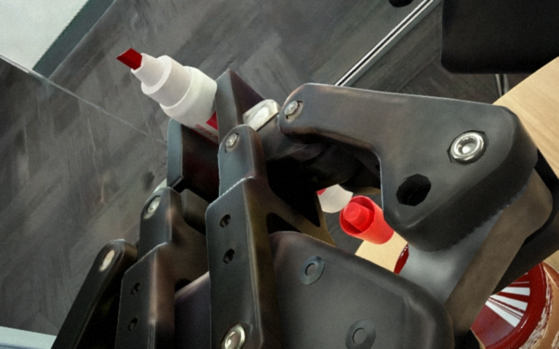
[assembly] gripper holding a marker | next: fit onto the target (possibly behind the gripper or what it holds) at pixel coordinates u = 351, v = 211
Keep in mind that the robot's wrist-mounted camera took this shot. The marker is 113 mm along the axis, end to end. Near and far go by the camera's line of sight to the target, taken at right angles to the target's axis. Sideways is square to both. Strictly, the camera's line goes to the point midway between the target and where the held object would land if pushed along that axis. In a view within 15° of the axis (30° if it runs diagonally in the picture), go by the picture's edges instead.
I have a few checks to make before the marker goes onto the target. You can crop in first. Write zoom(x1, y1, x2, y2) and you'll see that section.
zoom(300, 140, 400, 240)
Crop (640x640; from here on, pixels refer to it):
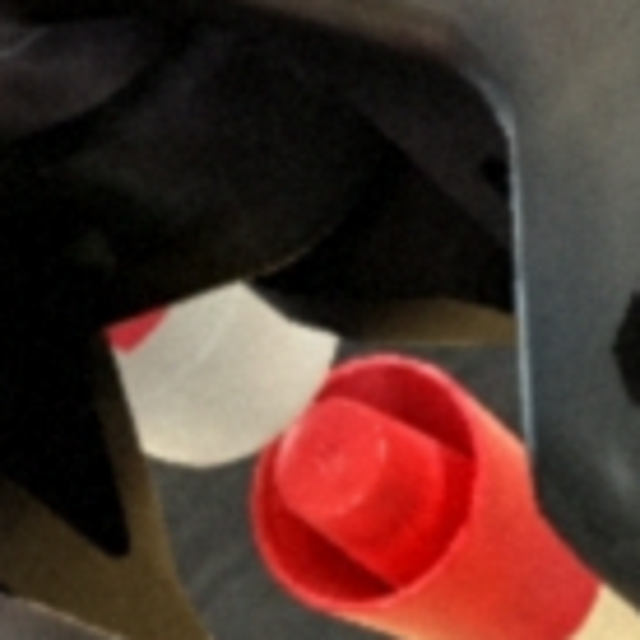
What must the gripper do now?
Shift the marker 3.0 mm down in the image and 1.6 mm closer to the camera. Then guide it straight on.
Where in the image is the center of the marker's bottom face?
(225, 339)
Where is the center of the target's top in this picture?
(326, 458)
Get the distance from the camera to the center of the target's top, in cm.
23.4 cm
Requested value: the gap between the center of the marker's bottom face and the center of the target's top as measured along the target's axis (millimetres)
14.3
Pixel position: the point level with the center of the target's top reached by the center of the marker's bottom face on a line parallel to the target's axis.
(334, 411)
